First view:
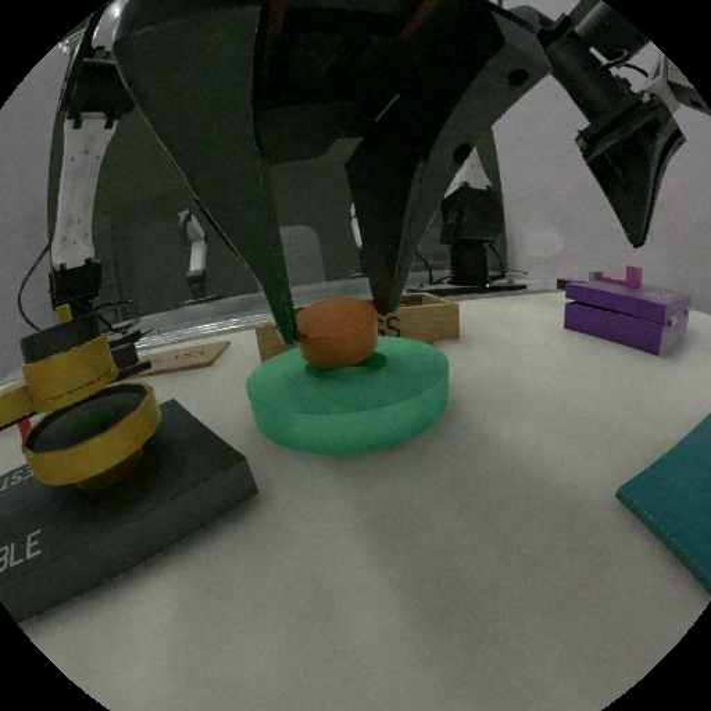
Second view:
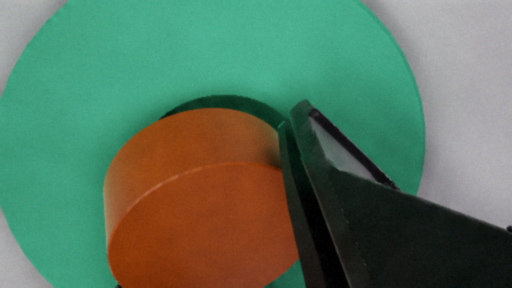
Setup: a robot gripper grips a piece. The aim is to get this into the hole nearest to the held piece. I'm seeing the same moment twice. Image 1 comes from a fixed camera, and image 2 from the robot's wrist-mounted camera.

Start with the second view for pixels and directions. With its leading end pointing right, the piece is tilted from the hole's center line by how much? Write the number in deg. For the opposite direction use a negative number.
-7
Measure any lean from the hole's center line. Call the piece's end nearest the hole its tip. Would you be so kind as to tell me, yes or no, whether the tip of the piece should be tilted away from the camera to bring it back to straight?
Yes
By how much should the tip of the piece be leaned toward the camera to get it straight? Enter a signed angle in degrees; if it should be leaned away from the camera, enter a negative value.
-16°
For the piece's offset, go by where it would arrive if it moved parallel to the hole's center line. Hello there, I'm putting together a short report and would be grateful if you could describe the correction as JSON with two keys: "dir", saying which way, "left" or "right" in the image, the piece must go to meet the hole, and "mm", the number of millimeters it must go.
{"dir": "right", "mm": 4.4}
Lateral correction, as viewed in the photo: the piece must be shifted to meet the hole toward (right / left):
Right
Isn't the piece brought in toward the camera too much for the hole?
Yes
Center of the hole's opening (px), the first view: [345, 362]
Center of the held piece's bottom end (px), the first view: [338, 343]
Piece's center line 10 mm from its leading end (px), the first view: [335, 324]
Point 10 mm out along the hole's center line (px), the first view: [343, 341]
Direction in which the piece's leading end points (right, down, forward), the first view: [0.11, 0.80, 0.59]
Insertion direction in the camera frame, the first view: [0.10, 0.95, 0.31]
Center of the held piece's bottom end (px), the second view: [201, 184]
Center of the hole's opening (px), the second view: [222, 179]
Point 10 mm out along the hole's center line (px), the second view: [226, 203]
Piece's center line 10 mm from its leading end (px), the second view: [211, 222]
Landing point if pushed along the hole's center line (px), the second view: [199, 167]
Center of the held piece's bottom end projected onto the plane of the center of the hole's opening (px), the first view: [340, 359]
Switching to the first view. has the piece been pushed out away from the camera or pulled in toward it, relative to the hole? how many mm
pushed out away from the camera, 5.3 mm
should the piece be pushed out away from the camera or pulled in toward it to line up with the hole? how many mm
pulled in toward the camera, 5.3 mm
